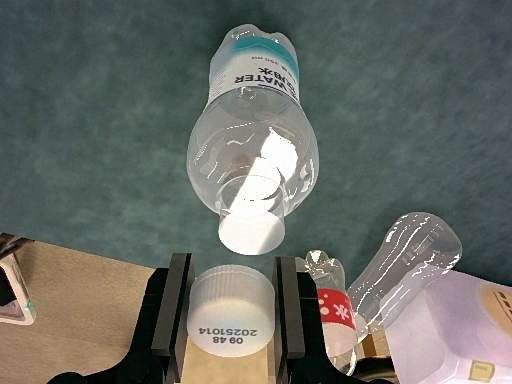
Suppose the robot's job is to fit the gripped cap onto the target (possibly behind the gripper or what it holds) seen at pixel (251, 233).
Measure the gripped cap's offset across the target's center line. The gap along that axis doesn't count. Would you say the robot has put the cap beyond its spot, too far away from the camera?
Yes

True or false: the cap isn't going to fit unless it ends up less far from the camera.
True

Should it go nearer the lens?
Yes

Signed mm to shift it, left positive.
-6 mm

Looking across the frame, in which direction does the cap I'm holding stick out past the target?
To the left.

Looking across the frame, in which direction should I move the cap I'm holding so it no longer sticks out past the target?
To the right.

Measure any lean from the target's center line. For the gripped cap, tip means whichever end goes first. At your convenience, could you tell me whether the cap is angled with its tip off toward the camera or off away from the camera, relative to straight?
Away
